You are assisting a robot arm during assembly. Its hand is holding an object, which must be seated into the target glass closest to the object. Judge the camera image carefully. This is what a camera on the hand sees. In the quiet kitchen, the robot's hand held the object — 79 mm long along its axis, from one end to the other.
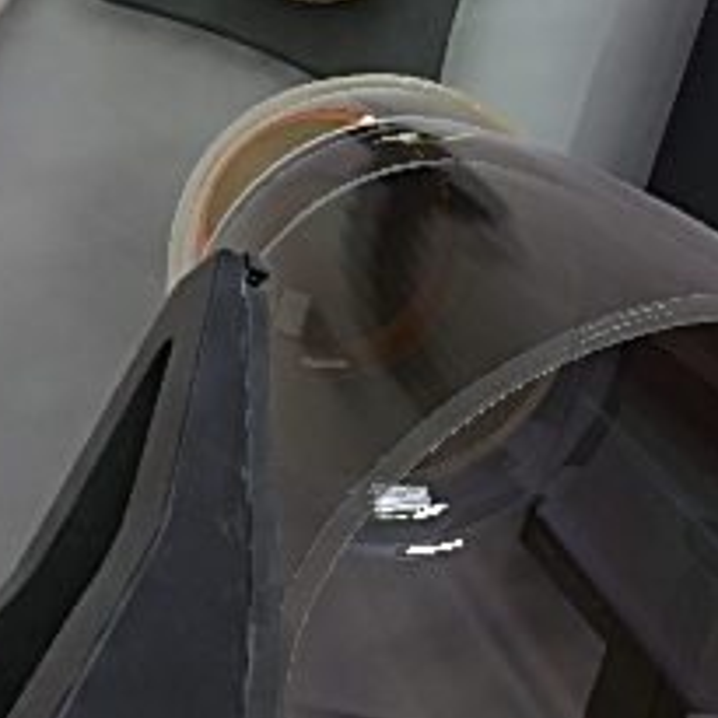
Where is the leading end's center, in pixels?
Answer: [393, 318]
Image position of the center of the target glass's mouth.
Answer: [380, 288]
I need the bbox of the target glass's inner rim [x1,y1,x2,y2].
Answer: [179, 85, 570, 477]
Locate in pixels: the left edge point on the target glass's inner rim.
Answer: [177, 294]
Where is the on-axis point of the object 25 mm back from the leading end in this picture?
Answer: [449, 394]
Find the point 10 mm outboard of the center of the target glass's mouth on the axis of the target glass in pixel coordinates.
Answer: [391, 298]
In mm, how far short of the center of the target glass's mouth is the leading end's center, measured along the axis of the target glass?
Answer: Unclear from nearly end-on: roughly 14 to 34 mm. A look from the side would settle it.
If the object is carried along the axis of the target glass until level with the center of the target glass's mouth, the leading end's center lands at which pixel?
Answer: [367, 292]
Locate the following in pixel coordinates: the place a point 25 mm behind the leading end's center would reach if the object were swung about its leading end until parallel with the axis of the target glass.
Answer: [430, 354]
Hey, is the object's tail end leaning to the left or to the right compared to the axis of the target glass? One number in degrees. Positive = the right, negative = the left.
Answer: 6
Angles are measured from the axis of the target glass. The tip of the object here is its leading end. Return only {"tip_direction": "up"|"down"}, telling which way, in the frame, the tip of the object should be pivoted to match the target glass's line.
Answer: {"tip_direction": "down"}
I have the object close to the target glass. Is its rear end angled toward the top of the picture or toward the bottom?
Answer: Bottom
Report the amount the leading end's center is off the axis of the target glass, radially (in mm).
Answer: 2 mm
